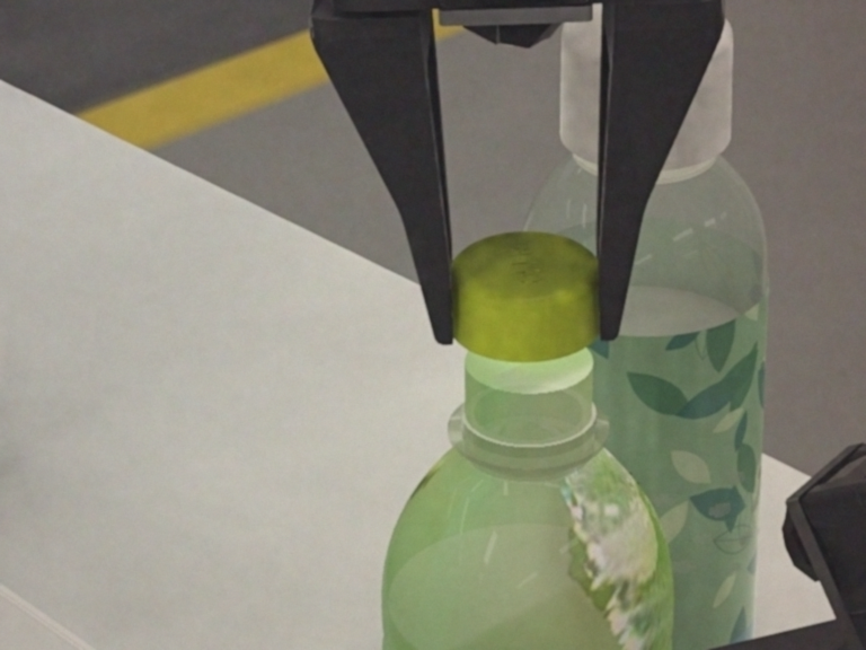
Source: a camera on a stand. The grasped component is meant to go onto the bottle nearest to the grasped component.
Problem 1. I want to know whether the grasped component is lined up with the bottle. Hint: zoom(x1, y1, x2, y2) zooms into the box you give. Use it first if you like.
zoom(450, 200, 700, 450)
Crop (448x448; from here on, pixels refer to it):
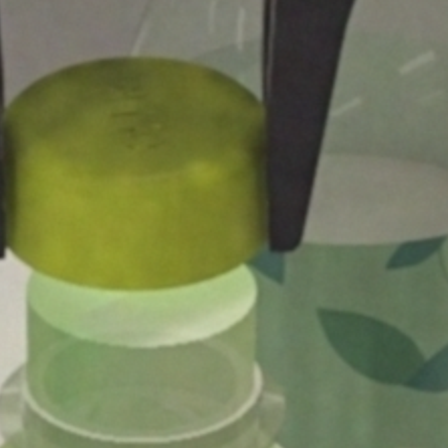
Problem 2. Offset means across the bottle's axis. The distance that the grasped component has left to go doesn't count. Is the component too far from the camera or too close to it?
Too far from the camera, by 2.0 mm.
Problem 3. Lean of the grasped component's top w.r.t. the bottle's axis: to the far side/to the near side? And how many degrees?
0 degrees
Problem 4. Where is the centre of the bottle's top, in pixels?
(140, 288)
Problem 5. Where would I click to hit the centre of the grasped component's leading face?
(136, 223)
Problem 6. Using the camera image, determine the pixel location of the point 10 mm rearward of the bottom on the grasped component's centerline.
(134, 144)
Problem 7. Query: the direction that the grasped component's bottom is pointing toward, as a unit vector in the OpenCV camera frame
[0.03, 0.87, 0.49]
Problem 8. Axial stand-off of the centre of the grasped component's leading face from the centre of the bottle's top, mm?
7.2 mm
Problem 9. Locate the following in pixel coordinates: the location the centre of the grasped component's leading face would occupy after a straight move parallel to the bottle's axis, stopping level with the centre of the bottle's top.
(136, 279)
